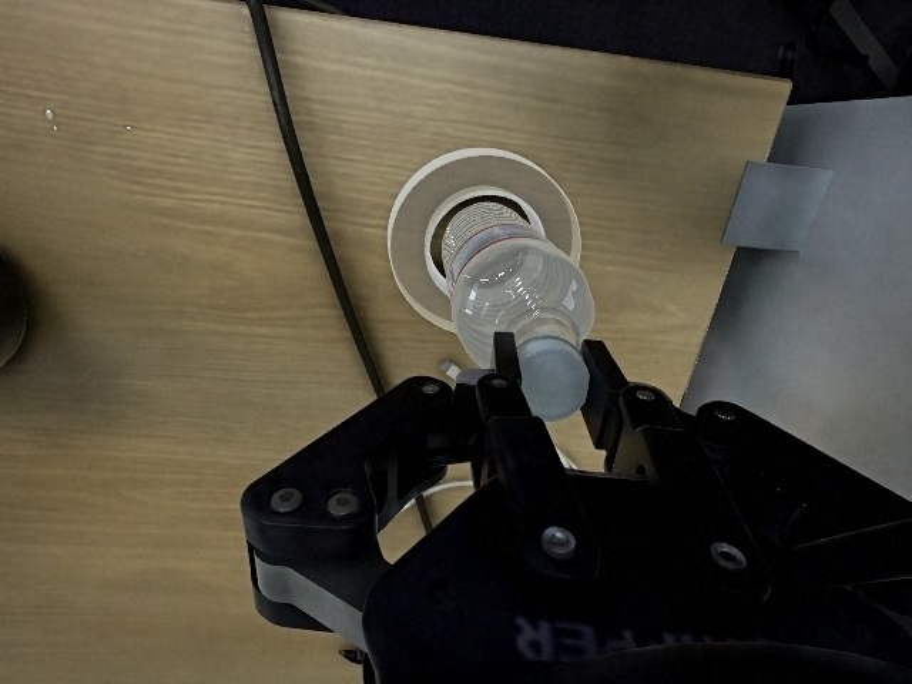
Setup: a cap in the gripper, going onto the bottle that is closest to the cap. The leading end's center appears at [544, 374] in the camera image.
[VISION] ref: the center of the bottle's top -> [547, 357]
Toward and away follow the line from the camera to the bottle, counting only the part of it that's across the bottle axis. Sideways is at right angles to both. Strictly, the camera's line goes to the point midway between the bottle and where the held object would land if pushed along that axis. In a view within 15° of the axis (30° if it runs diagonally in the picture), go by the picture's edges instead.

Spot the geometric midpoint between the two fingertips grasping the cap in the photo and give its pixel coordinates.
[543, 360]
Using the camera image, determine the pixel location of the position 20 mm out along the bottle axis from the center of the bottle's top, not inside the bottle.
[563, 384]
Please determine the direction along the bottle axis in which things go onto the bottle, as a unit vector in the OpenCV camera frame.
[-0.07, -0.40, 0.91]
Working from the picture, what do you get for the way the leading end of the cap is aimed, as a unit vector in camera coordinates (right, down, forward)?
[0.03, -0.26, 0.97]
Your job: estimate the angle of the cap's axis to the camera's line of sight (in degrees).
21
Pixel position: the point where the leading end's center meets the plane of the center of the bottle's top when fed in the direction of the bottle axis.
[541, 367]
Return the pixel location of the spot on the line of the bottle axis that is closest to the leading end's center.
[551, 364]
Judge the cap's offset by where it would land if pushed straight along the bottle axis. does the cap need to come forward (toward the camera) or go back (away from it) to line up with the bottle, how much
forward, 2.4 mm
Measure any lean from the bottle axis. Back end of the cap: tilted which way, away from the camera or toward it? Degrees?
Toward the camera, 10°
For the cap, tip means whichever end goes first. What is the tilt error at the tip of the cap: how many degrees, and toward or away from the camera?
10° away from the camera
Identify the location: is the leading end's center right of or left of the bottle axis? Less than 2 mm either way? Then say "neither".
left
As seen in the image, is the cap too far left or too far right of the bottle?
Too far left
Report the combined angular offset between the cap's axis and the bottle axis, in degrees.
10
